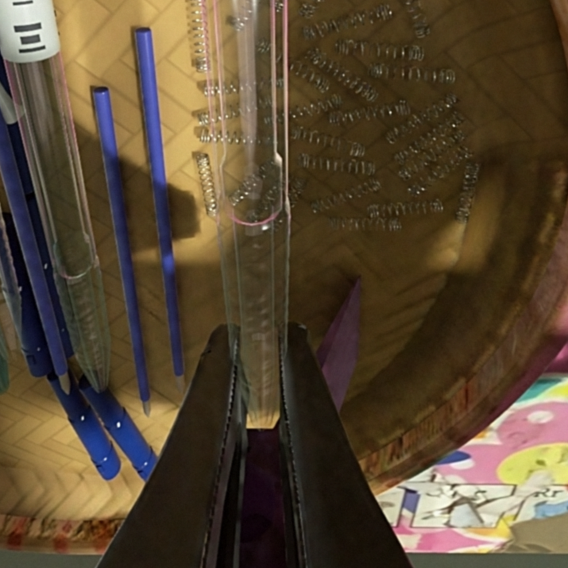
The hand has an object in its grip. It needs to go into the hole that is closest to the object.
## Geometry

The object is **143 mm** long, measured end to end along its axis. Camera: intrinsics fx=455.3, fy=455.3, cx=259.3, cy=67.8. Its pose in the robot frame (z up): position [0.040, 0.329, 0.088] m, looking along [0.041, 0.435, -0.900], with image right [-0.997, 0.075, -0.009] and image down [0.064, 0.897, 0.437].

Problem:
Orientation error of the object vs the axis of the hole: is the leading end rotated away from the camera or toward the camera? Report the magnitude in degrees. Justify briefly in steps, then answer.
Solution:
If it were straight, the object would be seen about 27° from end-on
It's seen about 28° from end-on
Its tail end leans 28 - 27 = 1° away from the camera, so its leading end points toward the camera
Answer: 1° toward

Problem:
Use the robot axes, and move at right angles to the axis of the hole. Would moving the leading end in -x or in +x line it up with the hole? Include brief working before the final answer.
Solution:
Move right ≈ -5.0 mm, along [-0.98, 0.00, -0.20]
Move away from the camera ≈ -8.2 mm, along [0.20, 0.00, -0.98]
x: -5.0 × -0.98 + -8.2 × 0.2 = 3.3 mm
Answer: +x

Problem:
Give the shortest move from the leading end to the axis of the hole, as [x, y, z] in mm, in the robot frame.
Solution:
[3.3, 0.0, 9.1]

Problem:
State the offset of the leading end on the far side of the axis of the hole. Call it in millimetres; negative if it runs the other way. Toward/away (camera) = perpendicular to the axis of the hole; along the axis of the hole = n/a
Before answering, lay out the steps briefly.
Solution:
Leading end at [261, 419], hole at [245, 500]
Gap along the axis ≈ 7.0 mm
Pushed straight in, it lands at [264, 439]
Its miss has a component of 53.9 px away from the camera
Scale that way ≈ 6.56 px/mm
Offset = 53.9 / 6.56 = 8.2 mm
Answer: +8.2

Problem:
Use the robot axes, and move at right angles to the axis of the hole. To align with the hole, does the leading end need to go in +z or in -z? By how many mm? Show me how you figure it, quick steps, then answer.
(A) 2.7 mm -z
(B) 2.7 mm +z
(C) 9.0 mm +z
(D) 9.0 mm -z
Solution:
Move right ≈ -5.0 mm, along [-0.98, 0.00, -0.20]
Move away from the camera ≈ -8.2 mm, along [0.20, 0.00, -0.98]
z: -5.0 × -0.2 + -8.2 × -0.98 = 9.0 mm
Answer: C

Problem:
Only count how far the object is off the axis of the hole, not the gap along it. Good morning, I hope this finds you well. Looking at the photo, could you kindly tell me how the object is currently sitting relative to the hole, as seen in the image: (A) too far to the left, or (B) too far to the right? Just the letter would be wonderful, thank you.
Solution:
B

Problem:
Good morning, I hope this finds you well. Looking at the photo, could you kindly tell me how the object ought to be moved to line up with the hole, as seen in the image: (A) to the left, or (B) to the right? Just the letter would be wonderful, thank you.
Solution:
A

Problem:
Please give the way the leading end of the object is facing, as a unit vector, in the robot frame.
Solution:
[0.05, 1.00, 0.03]

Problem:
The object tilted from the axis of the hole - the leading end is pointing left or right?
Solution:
Left

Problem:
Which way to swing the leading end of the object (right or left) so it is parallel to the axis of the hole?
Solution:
Right

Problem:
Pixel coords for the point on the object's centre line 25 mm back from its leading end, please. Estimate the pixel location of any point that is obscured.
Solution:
[258, 328]

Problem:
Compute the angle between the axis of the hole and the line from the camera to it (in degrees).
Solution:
21

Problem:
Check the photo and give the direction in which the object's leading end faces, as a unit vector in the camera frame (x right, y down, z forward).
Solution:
[0.02, 0.91, 0.41]

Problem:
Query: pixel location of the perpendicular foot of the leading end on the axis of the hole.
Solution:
[242, 480]
